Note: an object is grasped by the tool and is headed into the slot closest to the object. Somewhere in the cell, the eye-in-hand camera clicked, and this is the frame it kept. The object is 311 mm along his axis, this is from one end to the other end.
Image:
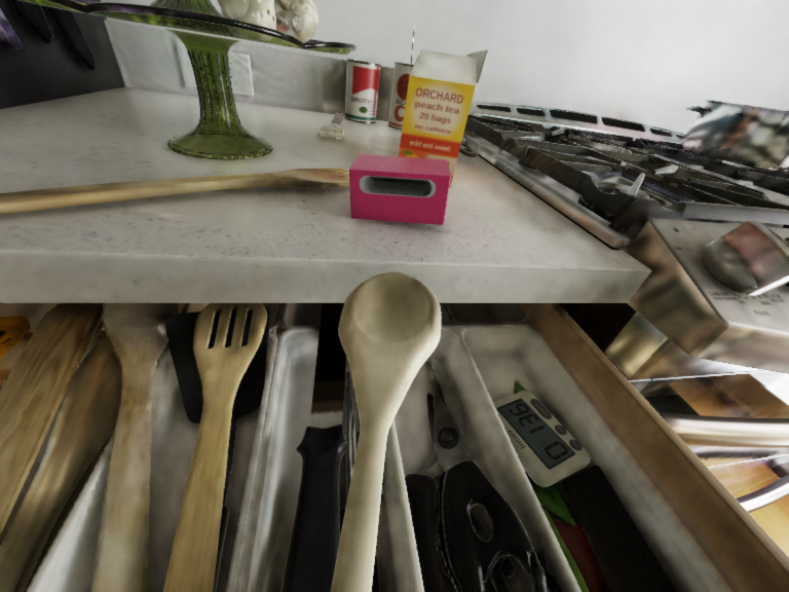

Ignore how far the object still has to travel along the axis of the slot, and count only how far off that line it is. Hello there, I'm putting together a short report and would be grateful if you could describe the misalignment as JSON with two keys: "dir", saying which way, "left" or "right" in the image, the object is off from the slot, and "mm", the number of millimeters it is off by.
{"dir": "right", "mm": 10.2}
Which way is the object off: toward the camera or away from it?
Away from the camera, 30.7 mm.
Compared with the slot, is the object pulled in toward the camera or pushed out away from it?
Pushed out
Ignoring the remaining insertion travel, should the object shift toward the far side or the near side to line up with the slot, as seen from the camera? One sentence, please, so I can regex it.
It should shift toward the near side.
